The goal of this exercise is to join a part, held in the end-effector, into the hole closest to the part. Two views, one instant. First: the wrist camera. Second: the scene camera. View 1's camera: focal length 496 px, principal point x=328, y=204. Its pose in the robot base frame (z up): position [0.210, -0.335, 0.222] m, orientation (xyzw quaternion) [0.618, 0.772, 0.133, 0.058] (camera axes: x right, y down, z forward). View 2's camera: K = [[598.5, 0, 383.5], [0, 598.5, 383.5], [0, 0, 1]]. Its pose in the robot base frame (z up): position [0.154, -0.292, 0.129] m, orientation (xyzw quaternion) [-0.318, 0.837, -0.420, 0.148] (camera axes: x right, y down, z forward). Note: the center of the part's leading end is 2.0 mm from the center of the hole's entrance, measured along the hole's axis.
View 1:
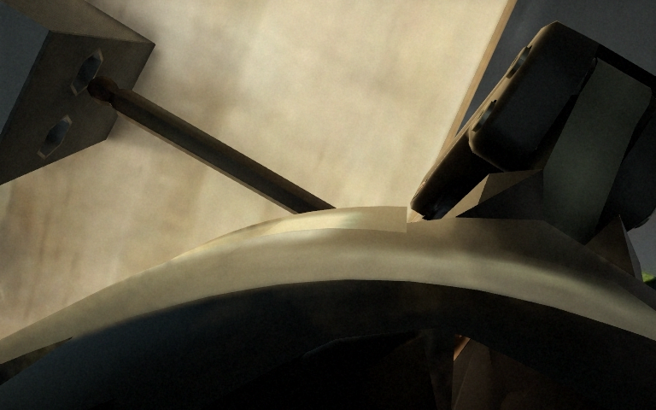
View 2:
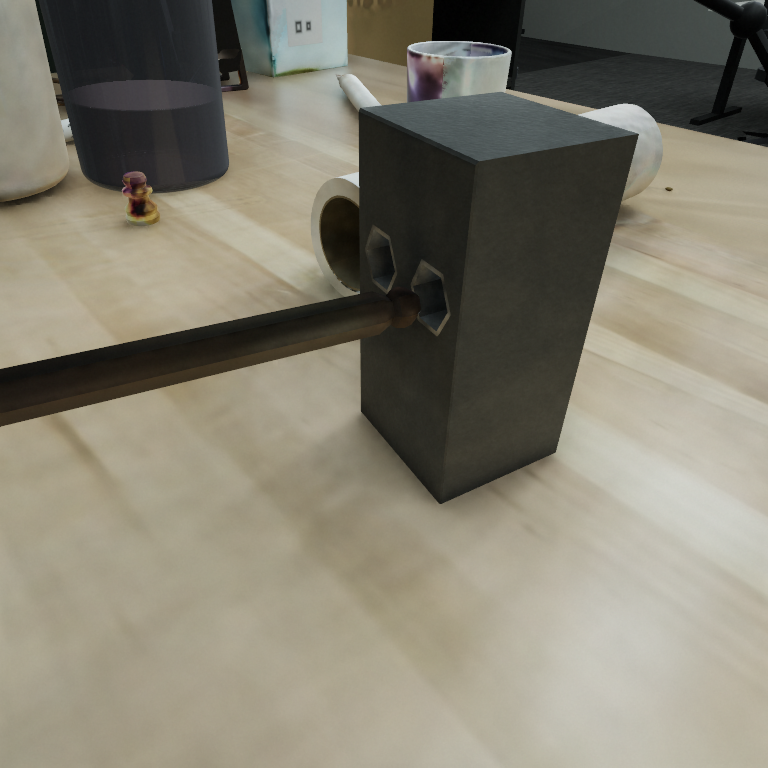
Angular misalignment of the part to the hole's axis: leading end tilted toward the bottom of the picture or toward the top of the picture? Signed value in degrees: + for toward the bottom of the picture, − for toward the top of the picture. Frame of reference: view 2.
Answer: 2.6

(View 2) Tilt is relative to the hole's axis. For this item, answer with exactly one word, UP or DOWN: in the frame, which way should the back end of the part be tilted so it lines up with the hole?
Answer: DOWN

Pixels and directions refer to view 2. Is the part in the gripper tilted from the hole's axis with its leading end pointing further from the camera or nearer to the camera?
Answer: further

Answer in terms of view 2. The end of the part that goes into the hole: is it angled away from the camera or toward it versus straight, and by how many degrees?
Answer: Away from the camera, 2.7°

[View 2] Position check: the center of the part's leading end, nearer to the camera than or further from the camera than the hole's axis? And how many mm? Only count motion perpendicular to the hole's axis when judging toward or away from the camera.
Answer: further, 4 mm

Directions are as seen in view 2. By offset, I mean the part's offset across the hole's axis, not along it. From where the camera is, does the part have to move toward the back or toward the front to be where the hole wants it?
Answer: front

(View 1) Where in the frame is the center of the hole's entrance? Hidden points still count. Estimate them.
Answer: x=87, y=72

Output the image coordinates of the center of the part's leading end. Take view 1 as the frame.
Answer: x=92, y=84

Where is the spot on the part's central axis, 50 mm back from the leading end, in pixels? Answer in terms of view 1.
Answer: x=233, y=165

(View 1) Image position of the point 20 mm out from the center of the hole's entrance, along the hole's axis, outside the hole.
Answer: x=147, y=107

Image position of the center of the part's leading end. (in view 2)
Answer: x=414, y=304

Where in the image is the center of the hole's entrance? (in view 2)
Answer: x=429, y=298

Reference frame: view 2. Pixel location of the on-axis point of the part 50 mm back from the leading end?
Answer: x=209, y=350

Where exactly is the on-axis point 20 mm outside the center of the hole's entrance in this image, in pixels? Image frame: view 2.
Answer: x=354, y=319

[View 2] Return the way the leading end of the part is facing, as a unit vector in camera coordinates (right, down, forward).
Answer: [0.86, -0.25, 0.46]

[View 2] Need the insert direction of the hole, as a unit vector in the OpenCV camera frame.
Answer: [0.87, -0.29, 0.41]

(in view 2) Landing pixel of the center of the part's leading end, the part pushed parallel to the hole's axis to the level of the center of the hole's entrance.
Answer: x=421, y=302

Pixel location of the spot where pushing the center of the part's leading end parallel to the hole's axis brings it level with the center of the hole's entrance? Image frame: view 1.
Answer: x=86, y=80

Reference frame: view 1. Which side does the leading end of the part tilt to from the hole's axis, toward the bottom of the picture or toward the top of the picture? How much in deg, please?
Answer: 0.0 degrees

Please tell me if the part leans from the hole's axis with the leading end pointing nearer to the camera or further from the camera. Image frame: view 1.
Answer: further

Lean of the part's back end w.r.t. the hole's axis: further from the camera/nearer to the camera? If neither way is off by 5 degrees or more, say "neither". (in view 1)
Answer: neither
